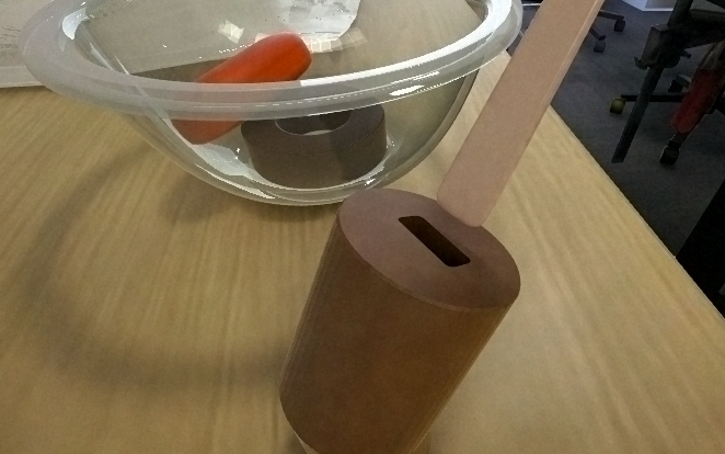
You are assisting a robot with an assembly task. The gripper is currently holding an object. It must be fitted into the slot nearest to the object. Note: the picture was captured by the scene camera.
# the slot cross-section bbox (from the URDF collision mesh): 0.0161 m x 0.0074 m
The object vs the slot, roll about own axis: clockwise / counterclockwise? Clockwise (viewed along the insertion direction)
Counterclockwise
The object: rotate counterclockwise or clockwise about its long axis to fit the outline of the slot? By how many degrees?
Clockwise, 14 degrees
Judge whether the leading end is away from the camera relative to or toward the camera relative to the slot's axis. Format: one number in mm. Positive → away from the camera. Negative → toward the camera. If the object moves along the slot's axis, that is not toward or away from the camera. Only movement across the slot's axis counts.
4.1
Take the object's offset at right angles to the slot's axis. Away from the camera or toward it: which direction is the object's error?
Away from the camera.
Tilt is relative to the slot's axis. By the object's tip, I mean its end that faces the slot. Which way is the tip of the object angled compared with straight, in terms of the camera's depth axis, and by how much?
Toward the camera, 3°
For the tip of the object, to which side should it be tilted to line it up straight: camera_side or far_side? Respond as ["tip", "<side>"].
["tip", "far_side"]
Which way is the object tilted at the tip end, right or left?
Left
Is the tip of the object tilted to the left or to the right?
The tip is tilted to the left.
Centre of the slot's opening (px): (433, 239)
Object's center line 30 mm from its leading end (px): (535, 70)
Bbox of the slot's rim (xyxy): [395, 215, 473, 268]
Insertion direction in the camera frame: [-0.39, 0.80, 0.46]
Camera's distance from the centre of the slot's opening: 8.2 cm
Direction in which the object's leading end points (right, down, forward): [-0.42, 0.81, 0.41]
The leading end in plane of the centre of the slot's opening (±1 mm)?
No
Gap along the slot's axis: 4.8 mm
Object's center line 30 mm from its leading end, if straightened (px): (530, 68)
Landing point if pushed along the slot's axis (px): (446, 235)
